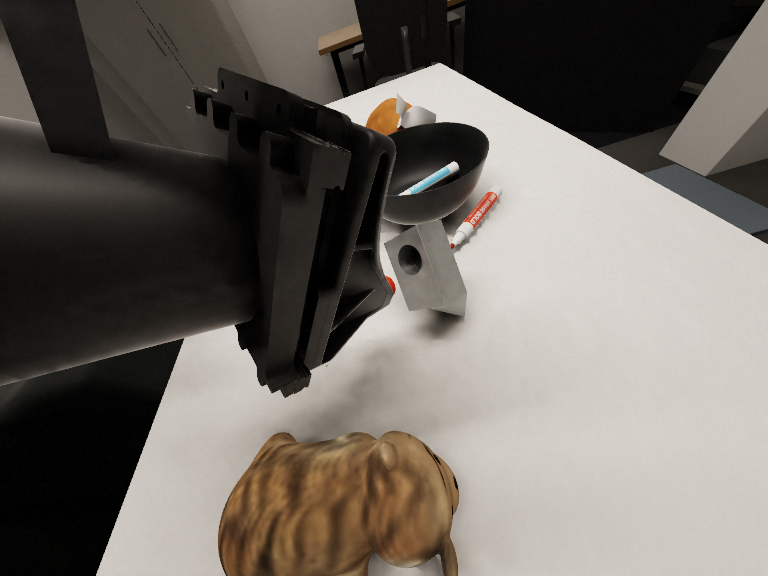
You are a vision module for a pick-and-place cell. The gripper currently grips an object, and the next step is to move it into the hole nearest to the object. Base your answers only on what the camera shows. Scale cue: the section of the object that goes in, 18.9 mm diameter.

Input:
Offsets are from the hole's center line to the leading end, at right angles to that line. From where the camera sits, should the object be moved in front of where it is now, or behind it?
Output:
in front
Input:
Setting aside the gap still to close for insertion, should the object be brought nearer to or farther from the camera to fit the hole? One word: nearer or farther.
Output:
nearer
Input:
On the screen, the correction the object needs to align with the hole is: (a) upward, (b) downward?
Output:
(a) upward
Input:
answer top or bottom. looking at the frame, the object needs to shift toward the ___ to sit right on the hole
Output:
top
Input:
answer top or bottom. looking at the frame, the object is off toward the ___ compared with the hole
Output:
bottom
